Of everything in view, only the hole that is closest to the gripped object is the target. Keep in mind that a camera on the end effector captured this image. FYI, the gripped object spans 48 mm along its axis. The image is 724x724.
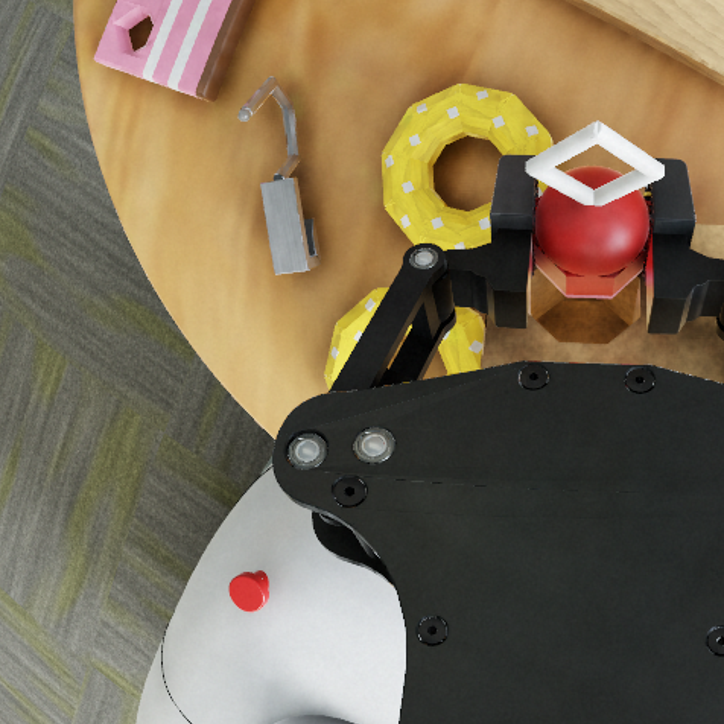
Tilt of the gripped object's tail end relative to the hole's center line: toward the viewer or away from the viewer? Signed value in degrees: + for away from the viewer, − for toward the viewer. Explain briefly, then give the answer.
If it were straight, the gripped object would be seen about 38° from end-on
It's seen about 22° from end-on
Its tail end leans 38 - 22 = 16° toward the viewer, so its leading end points away from the viewer
Final answer: -16

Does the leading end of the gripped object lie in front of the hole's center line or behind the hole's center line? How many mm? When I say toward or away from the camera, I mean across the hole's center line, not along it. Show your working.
Leading end at x=590, y=248, hole at x=584, y=295
Gap along the axis ≈ 5.2 mm
Pushed straight in, it lands at x=589, y=263
Its miss has a component of 32.4 px away from the viewer
Scale that way ≈ 3.89 px/mm
Offset = 32.4 / 3.89 = 8.3 mm
Final answer: Behind, 8.3 mm

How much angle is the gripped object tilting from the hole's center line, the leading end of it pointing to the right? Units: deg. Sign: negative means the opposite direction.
0

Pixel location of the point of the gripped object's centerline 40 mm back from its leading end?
x=596, y=154
